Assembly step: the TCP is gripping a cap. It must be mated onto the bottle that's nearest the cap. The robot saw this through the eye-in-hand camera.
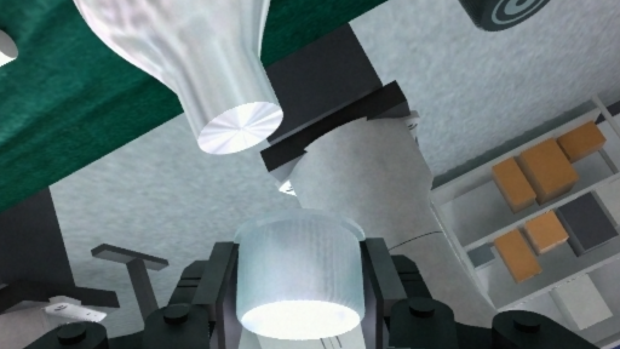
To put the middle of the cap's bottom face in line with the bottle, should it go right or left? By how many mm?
Left, 2.6 mm

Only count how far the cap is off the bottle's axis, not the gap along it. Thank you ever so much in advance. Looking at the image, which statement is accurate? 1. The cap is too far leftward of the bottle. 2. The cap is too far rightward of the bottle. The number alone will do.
2

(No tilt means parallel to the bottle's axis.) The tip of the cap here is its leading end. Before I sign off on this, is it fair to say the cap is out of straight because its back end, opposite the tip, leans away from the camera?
No

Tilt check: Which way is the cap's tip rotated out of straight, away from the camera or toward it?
The tip is rotated 13° away from the camera.

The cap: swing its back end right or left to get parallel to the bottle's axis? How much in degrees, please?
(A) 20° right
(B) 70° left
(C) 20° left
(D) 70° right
A

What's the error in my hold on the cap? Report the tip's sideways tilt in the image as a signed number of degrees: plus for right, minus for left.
20°

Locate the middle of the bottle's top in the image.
(241, 129)

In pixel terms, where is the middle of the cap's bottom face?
(299, 240)

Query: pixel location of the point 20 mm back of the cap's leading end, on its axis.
(300, 313)

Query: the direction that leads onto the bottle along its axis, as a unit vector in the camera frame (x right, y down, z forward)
[-0.39, -0.85, 0.36]

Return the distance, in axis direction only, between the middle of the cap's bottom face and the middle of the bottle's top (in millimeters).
36.8 mm

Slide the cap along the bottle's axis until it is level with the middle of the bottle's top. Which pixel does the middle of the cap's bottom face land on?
(250, 126)

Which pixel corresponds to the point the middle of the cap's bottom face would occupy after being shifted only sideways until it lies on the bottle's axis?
(290, 244)
